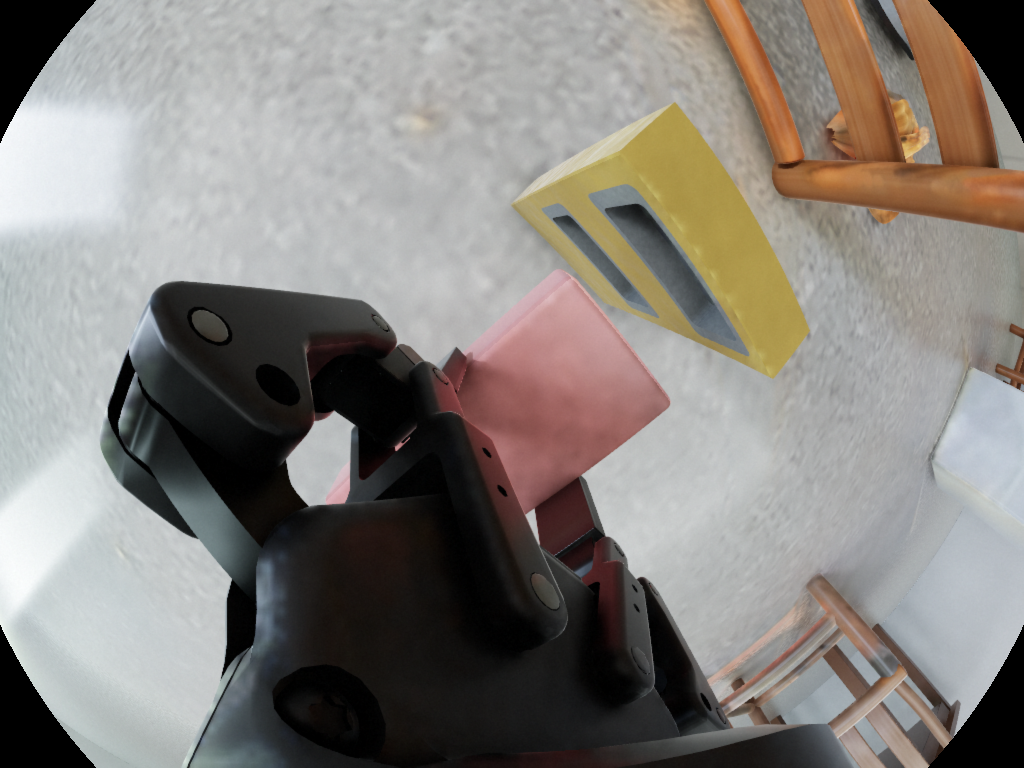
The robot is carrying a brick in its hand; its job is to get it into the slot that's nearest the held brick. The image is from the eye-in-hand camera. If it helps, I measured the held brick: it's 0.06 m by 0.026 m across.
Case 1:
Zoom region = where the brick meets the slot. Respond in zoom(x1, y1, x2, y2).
zoom(380, 30, 860, 510)
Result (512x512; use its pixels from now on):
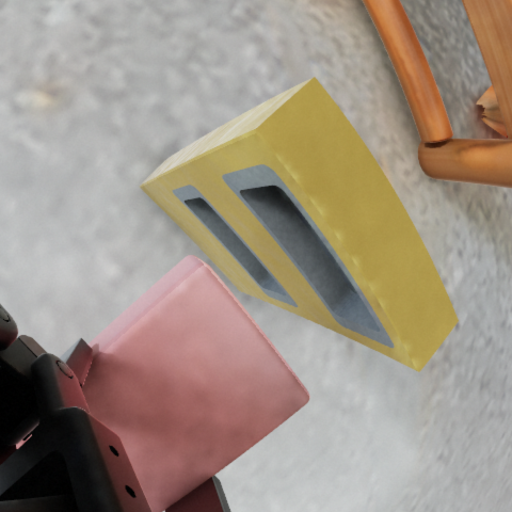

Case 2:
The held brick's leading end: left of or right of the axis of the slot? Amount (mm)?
Right, 0.3 mm

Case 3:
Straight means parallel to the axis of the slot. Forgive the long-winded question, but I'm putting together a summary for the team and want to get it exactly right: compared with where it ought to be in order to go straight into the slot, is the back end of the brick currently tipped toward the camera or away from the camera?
Away

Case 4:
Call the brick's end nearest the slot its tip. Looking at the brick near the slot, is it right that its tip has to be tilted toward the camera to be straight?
No

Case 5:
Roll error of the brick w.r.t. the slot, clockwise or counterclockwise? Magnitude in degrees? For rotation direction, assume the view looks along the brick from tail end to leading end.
Counterclockwise, 4.0°

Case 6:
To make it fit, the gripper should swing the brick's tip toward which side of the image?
Left

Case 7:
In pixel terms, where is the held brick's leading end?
(255, 324)

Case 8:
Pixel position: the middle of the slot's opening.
(313, 260)

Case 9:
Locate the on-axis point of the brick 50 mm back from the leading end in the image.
(141, 417)

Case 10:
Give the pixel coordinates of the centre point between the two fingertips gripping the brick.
(129, 428)

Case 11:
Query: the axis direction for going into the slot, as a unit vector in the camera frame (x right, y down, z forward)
[0.69, -0.72, -0.14]

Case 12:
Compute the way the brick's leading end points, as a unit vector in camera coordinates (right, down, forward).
[0.74, -0.63, -0.24]

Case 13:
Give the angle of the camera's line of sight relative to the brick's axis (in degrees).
87.1°

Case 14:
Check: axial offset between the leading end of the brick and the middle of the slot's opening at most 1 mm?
No

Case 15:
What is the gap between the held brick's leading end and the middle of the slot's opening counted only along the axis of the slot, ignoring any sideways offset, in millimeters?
30.6 mm

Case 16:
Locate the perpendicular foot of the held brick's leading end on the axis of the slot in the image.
(254, 323)

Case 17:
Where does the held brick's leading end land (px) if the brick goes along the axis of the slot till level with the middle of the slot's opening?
(314, 260)
